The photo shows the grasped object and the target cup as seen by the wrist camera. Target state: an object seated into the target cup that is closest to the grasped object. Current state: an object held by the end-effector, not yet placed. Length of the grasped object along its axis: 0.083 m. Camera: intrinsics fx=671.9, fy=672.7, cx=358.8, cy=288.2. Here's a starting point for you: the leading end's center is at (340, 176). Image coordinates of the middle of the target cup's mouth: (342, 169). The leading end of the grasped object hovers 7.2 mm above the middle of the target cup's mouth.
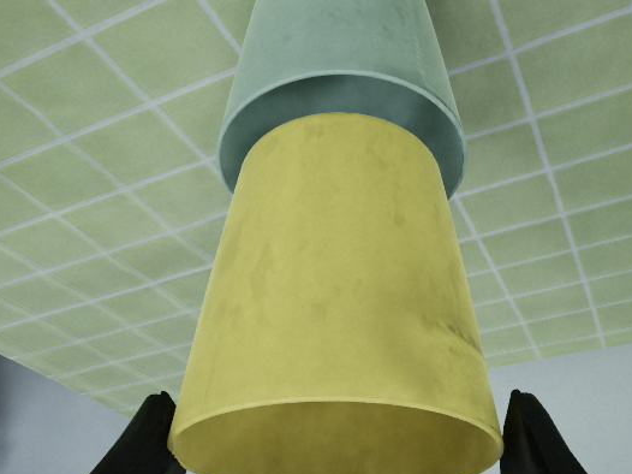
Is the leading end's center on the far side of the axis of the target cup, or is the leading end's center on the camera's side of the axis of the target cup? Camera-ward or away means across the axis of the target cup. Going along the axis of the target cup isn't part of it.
Camera's side
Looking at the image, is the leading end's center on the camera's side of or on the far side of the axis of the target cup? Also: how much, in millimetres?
5 mm to the camera's side
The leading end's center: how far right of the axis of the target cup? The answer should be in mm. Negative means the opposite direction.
-1
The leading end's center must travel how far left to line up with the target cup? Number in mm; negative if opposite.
-1
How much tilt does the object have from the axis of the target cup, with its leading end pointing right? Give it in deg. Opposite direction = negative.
1
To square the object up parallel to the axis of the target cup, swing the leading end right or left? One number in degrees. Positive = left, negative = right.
1
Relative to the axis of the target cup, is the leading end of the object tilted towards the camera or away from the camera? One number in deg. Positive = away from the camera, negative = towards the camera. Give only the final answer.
0
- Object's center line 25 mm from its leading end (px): (339, 248)
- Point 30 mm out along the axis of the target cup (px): (343, 252)
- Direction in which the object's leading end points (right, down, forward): [-0.01, -0.87, 0.50]
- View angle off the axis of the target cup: 49 degrees
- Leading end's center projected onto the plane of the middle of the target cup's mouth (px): (340, 157)
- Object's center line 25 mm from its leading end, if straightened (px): (341, 248)
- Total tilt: 1 degree
